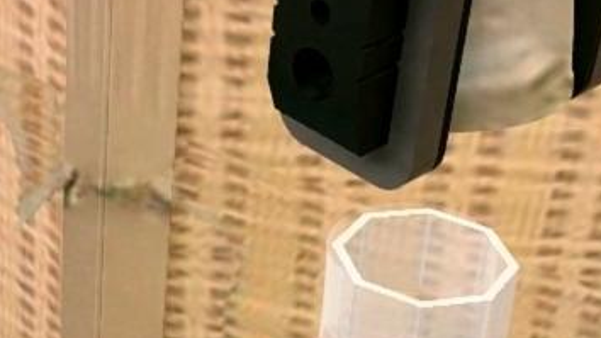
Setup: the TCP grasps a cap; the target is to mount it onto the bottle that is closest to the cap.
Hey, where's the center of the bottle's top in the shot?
(425, 255)
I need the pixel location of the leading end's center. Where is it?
(452, 87)
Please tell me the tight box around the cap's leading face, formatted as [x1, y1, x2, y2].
[333, 47, 572, 132]
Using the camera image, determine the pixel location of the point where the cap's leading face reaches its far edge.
(459, 47)
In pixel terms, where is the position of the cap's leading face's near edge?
(444, 132)
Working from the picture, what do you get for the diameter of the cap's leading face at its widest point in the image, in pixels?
240
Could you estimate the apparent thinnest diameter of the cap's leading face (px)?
85
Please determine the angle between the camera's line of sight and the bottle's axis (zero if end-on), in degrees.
58
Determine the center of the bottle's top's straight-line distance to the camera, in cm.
22.8 cm
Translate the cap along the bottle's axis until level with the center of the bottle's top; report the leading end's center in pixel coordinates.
(429, 246)
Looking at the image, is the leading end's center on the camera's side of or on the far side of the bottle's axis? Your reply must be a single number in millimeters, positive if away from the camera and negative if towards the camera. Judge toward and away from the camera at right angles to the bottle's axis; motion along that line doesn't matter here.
+2.3
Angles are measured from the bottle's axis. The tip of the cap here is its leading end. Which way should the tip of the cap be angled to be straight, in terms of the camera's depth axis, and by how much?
Away from the camera, 5°
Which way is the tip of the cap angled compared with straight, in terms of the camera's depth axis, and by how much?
Toward the camera, 5°
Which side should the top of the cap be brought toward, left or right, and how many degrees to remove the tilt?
Right, 7°
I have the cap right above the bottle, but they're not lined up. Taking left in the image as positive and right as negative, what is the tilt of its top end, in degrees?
7°
